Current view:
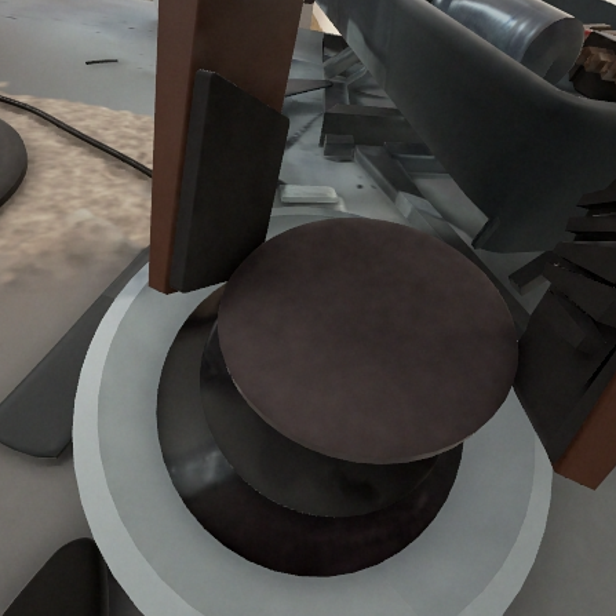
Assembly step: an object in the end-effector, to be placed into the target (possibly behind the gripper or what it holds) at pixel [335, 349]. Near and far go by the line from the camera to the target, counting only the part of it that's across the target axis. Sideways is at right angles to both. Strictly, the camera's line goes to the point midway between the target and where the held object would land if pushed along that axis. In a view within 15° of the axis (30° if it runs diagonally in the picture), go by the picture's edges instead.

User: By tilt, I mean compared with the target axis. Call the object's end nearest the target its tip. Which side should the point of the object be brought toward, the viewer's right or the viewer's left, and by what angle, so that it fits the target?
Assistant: The viewer's left, 10°
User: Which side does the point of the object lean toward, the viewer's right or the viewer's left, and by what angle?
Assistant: The viewer's right, 10°
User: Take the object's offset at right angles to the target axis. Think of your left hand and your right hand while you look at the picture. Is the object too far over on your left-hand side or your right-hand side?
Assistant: It's too far over on the right-hand side.
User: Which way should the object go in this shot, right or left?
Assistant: It should go left.
